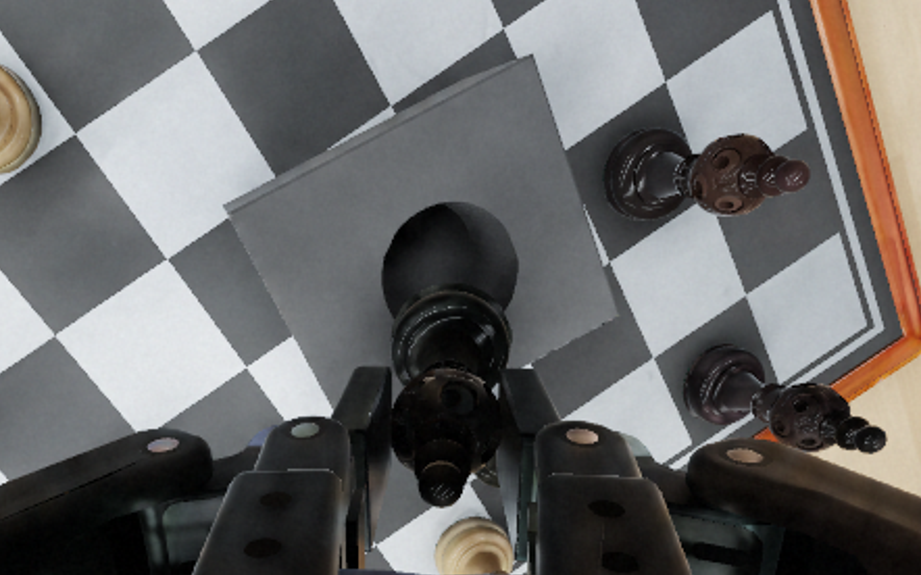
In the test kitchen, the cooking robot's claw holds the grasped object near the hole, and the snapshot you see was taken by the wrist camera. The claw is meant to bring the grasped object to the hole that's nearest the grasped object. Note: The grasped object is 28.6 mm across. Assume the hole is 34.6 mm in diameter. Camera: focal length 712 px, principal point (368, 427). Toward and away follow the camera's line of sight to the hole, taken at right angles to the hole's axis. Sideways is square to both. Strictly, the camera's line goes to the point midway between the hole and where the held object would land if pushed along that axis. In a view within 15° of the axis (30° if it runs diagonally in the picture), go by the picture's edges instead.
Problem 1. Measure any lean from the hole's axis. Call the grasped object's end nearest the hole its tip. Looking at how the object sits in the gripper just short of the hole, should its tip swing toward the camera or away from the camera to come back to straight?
Its tip should swing 12.5° toward the camera.

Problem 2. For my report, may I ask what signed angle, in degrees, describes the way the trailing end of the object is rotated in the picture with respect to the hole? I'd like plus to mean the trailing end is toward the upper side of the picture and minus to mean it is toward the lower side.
-16.3°

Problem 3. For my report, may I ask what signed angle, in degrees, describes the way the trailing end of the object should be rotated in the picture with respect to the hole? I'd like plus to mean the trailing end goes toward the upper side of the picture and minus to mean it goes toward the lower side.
+16.3°

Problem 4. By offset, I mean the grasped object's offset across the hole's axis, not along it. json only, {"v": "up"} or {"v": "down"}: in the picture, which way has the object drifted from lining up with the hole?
{"v": "down"}

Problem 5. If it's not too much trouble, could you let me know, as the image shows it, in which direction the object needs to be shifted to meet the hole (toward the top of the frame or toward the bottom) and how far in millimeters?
Toward the top of the frame, 13.5 mm
